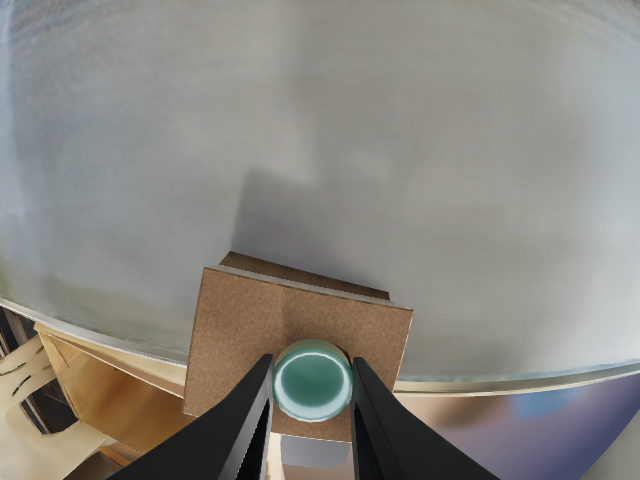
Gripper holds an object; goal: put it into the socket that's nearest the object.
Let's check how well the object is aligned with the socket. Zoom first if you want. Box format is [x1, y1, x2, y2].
[240, 250, 400, 410]
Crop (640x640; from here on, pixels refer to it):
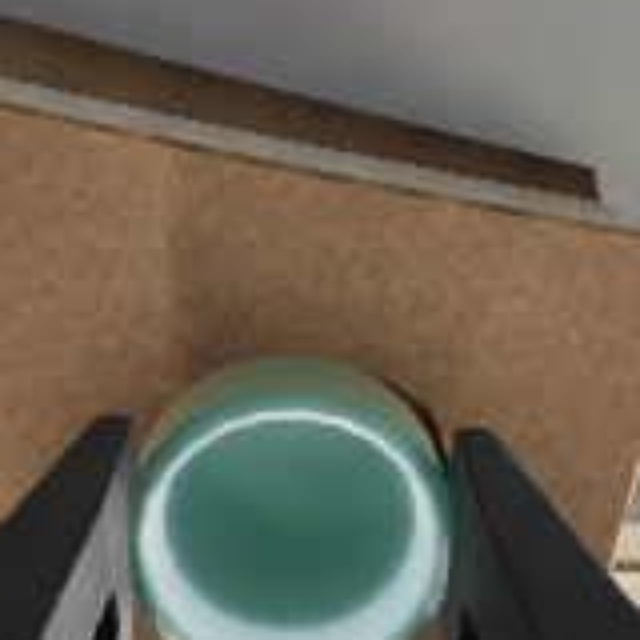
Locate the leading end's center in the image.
(289, 499)
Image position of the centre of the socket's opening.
(314, 508)
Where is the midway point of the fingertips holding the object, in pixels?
(291, 474)
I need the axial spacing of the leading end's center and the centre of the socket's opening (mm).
9
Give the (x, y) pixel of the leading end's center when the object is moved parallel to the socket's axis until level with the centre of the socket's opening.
(280, 468)
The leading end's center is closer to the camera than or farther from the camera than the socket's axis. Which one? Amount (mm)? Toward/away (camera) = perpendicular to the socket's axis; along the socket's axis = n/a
5 mm closer
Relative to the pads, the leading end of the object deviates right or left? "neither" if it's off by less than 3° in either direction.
neither
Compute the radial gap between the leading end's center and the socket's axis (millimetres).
6
